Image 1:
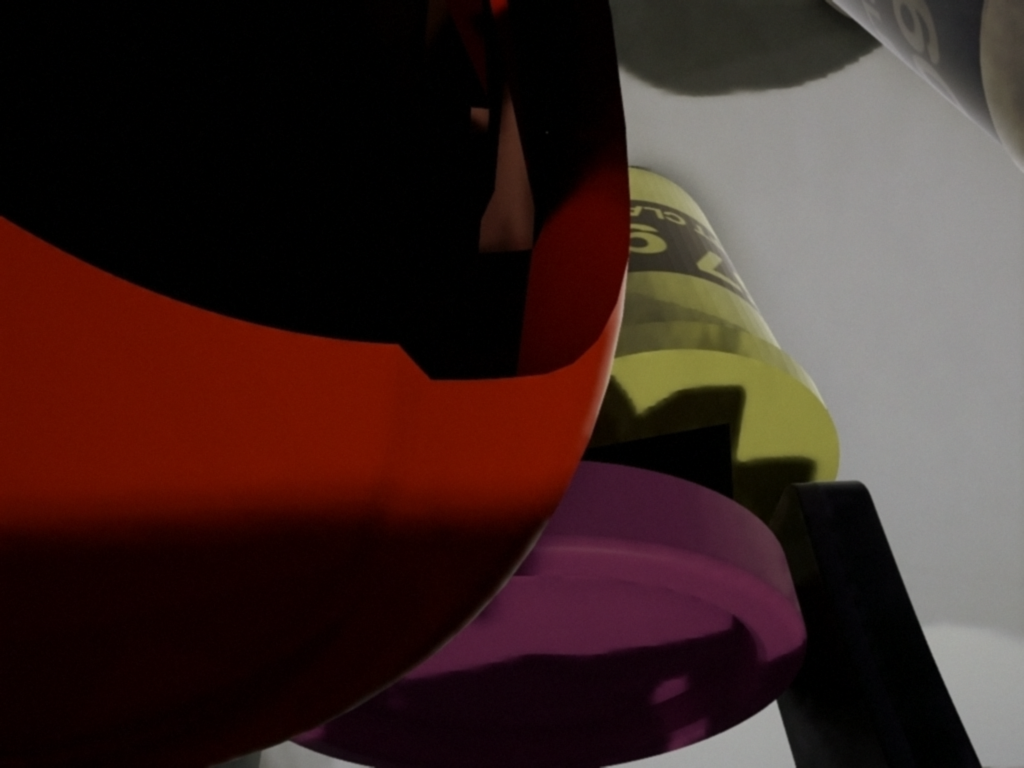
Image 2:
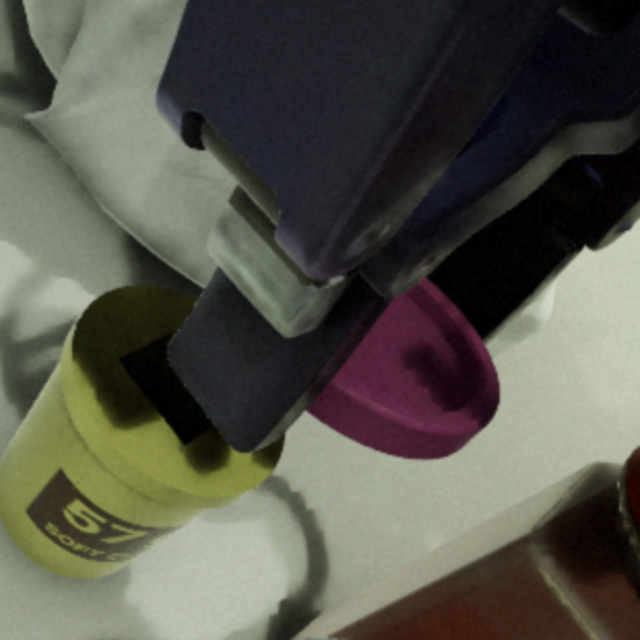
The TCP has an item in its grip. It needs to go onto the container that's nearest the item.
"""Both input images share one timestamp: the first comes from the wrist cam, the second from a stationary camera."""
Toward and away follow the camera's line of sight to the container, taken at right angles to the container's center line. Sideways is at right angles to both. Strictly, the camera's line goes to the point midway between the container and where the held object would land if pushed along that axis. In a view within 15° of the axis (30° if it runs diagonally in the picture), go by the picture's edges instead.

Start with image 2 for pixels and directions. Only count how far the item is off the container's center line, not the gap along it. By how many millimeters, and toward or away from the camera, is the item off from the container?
14.2 mm away from the camera.
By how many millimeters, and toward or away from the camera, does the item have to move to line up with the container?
14.2 mm toward the camera.
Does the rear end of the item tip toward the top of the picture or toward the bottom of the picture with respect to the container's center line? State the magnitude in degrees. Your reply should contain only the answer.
7 degrees up
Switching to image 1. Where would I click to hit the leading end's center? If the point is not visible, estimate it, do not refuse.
x=517, y=615
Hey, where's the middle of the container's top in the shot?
x=652, y=492
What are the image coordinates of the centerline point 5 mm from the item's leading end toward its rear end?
x=519, y=666
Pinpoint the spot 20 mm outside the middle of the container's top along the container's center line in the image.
x=685, y=634
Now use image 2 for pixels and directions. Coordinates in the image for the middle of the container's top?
x=183, y=382
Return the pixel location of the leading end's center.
x=351, y=340
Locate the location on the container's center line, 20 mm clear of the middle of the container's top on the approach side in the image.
x=243, y=320
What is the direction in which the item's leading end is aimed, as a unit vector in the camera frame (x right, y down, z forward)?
[-0.41, 0.70, 0.58]
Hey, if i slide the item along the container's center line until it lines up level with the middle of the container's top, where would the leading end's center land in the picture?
x=275, y=406
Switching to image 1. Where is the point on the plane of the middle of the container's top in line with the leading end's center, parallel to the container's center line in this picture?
x=505, y=441
